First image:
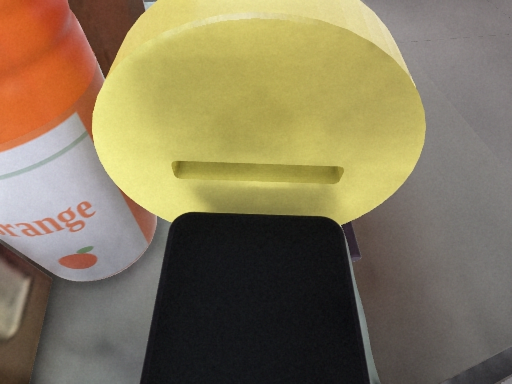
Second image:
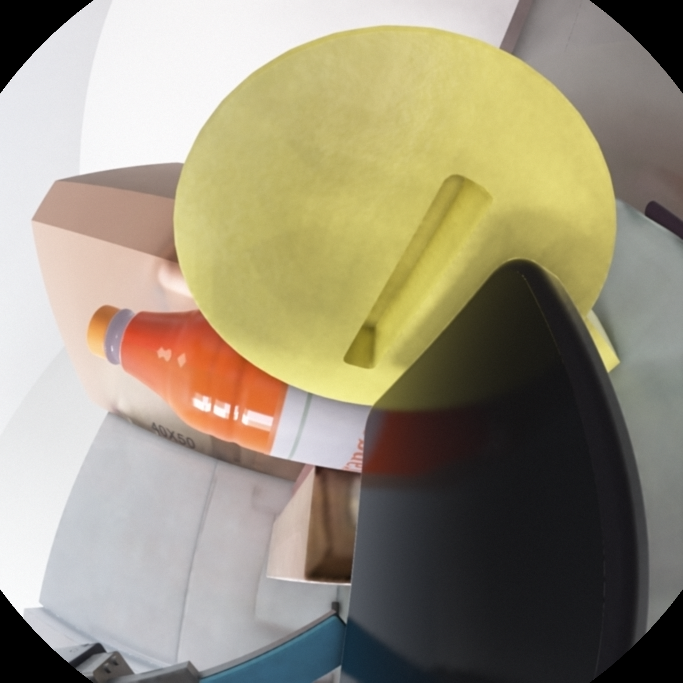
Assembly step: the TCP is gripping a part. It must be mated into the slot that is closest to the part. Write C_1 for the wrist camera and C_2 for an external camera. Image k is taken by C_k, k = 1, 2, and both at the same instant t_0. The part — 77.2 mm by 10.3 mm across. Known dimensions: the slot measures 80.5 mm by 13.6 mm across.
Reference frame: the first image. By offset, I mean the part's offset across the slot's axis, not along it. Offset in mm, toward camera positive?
-9 mm
